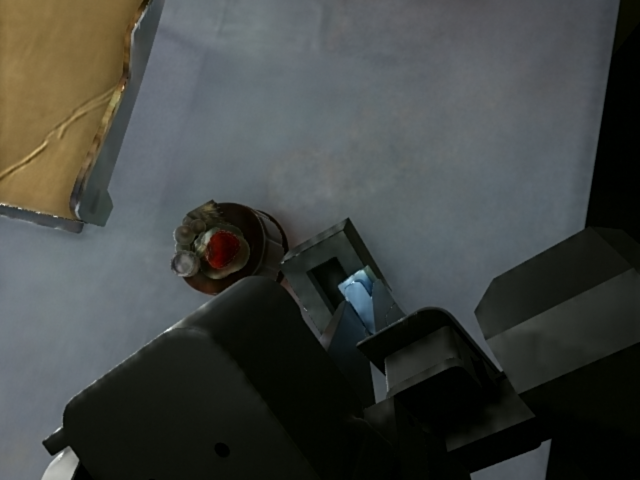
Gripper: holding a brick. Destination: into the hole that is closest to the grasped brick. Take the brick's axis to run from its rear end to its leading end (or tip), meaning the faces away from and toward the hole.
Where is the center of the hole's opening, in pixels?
[337, 291]

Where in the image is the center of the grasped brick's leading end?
[373, 299]

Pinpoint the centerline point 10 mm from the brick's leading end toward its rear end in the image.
[368, 305]

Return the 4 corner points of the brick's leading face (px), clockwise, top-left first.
[343, 280], [368, 264], [404, 318], [377, 333]

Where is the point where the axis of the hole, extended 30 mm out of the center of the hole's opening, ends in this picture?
[328, 317]

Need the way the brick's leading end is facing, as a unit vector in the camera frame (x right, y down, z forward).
[0.35, -0.15, 0.92]

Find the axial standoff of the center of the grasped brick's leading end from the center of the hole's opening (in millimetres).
4.2

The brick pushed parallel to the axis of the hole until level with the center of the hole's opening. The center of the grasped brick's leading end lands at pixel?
[373, 296]

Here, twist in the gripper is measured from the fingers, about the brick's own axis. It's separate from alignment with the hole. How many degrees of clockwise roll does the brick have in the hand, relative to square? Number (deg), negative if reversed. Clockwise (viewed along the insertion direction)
0

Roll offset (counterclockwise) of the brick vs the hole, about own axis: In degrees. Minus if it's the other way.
6

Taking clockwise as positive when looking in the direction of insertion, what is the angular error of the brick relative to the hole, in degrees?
-6°

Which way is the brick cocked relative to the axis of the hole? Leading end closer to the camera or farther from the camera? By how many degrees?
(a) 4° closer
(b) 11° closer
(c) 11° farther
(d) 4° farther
d

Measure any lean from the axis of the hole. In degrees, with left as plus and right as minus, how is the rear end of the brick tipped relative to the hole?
+12°

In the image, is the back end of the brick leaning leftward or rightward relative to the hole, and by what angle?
Leftward, 12°

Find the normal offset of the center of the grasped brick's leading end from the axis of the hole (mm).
18.6
